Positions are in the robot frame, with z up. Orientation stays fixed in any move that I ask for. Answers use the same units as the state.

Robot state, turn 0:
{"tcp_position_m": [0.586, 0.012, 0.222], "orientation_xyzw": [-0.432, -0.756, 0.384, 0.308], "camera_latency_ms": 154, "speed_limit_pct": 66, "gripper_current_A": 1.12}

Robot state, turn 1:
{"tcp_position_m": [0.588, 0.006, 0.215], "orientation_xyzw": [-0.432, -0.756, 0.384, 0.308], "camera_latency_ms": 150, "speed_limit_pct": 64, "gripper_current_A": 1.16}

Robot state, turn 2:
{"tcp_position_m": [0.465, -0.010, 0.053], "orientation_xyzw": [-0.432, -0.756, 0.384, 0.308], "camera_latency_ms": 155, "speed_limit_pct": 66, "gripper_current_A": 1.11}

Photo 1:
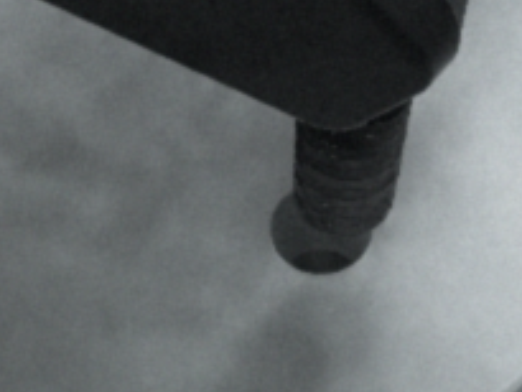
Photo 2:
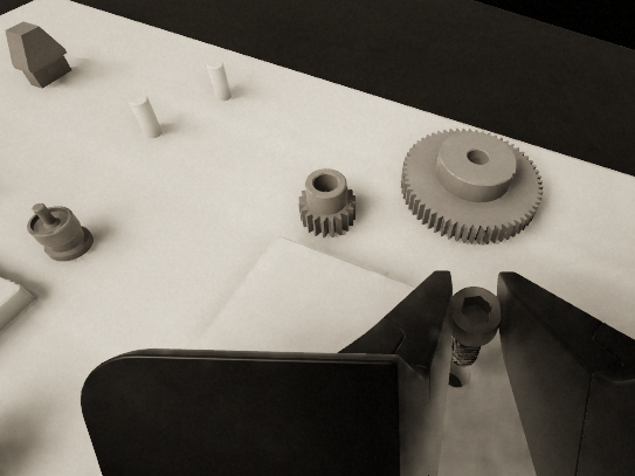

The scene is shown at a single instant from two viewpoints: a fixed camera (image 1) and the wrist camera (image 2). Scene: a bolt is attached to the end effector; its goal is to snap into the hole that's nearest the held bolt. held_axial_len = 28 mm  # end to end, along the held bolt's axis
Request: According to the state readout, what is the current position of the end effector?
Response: [0.465, -0.010, 0.053]

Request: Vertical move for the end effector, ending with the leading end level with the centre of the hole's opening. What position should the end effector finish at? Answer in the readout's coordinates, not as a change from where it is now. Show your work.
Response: Now at [0.465, -0.010, 0.053]
Move by [0.000, 0.000, -0.009]
x: 0.465 + 0.000 = 0.465
y: -0.010 + 0.000 = -0.010
z: 0.053 - 0.009 = 0.044
So: [0.465, -0.010, 0.044]

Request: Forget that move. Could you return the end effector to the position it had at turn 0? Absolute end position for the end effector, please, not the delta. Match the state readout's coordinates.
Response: [0.586, 0.012, 0.222]
